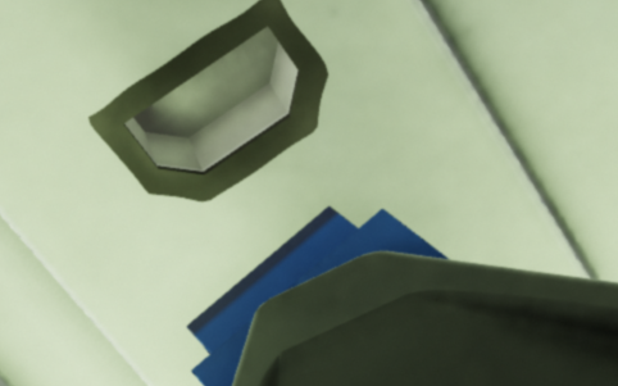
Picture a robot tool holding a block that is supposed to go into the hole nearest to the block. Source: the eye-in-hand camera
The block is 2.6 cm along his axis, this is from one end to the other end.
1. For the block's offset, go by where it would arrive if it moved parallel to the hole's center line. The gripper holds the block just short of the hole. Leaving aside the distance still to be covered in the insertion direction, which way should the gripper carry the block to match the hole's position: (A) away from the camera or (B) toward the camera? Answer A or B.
B
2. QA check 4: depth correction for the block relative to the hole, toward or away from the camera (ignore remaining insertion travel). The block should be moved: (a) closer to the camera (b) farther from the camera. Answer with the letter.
a
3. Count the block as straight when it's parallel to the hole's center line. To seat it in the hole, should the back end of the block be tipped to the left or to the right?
left
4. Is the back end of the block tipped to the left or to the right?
right
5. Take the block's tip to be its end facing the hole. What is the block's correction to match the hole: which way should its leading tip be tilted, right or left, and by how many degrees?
Right, 11 degrees
